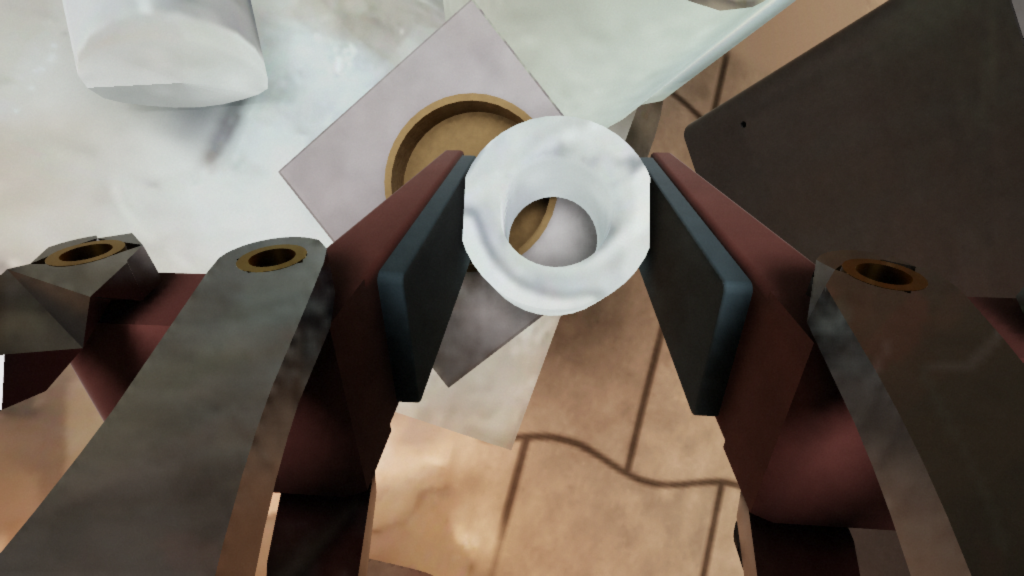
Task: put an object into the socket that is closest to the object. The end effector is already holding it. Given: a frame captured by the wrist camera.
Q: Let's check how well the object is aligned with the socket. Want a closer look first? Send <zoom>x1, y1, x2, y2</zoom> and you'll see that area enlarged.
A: <zoom>300, 30, 840, 570</zoom>
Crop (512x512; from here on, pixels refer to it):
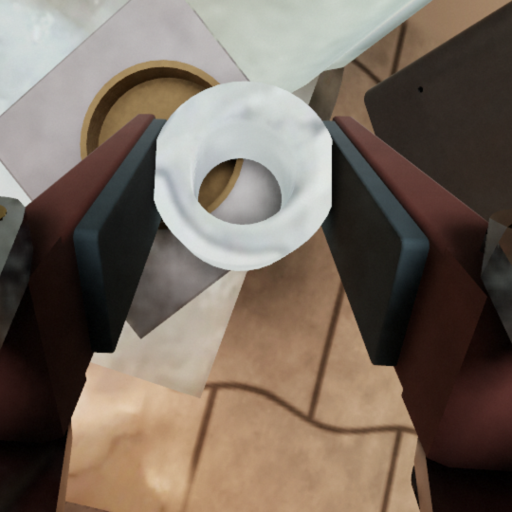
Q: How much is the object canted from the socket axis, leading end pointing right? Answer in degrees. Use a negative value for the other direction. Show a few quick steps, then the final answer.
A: Leading end at x=239, y=198
20 mm back along its center line: x=241, y=180
If it were straight, that would be at x=239, y=197
The difference has a component of 2.4 px right
At about 4.59 px/mm, that's 2.4 / 4.59 = 0.5 mm
Its tail end leans asin(0.5 / 20) = 1° that way, so its leading end points left
=> -1
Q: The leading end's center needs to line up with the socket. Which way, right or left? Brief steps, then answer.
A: Leading end at x=239, y=198, socket at x=161, y=146
Gap along the axis ≈ 4.2 mm
Pushed straight in, it lands at x=239, y=199
Its miss has a component of 78.6 px right
Scale that way ≈ 3.64 px/mm
Offset = 78.6 / 3.64 = 21.6 mm
=> left
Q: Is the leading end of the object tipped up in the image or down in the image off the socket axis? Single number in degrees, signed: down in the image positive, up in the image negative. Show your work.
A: Leading end at x=239, y=198
20 mm back along its center line: x=241, y=180
If it were straight, that would be at x=239, y=197
The difference has a component of 17.5 px up in the image
At about 4.6 px/mm, that's 17.5 / 4.6 = 3.8 mm
Its tail end leans asin(3.8 / 20) = 11° that way, so its leading end points down in the image
=> 11
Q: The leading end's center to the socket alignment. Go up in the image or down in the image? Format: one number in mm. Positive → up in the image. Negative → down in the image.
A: 14.5
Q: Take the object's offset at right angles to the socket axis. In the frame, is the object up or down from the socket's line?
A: It's down from the line in the frame.
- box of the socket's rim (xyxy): [86, 66, 238, 222]
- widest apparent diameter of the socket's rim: 156 px
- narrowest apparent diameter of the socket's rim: 151 px
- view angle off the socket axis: 13°
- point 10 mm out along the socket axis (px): x=153, y=140
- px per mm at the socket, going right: 3.6
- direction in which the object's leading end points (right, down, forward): [0.06, 0.10, 0.99]
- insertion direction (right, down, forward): [0.09, -0.09, 0.99]
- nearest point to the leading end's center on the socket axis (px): x=158, y=143
